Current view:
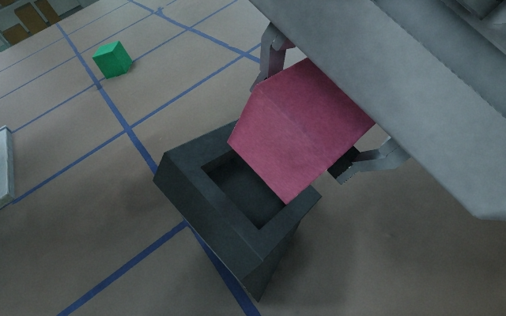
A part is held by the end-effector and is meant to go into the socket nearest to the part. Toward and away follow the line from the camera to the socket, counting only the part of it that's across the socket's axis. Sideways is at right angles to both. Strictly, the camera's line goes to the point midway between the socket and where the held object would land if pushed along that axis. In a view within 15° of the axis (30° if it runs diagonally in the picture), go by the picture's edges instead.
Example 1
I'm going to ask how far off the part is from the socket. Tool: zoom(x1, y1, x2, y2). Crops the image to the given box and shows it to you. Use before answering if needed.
zoom(140, 0, 410, 270)
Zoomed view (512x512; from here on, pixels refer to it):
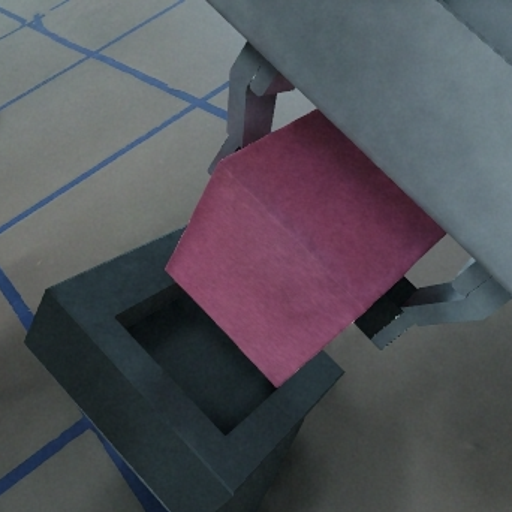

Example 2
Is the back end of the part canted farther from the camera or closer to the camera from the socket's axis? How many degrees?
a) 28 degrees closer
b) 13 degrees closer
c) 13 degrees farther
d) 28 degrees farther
b

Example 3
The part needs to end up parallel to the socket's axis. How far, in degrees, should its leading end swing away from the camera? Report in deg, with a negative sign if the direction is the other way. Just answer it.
-13

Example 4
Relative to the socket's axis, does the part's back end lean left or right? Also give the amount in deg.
1 degree left

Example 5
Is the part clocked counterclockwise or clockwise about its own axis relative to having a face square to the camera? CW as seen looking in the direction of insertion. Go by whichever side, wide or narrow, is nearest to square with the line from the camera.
Clockwise

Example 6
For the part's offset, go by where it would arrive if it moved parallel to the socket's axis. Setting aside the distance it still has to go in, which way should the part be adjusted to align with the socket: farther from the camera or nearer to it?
Nearer

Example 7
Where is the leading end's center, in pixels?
(270, 289)

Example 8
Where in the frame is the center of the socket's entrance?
(216, 340)

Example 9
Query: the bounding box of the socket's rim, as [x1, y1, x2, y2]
[113, 263, 306, 439]

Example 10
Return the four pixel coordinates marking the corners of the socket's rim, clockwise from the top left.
(113, 316), (209, 263), (306, 361), (226, 439)

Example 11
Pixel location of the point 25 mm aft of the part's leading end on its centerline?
(299, 252)

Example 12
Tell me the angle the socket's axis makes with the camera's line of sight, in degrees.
46

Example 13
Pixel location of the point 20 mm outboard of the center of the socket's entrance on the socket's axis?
(240, 312)

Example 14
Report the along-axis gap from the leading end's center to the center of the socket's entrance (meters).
0.0345

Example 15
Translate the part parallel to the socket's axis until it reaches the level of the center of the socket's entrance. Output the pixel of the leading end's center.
(228, 340)
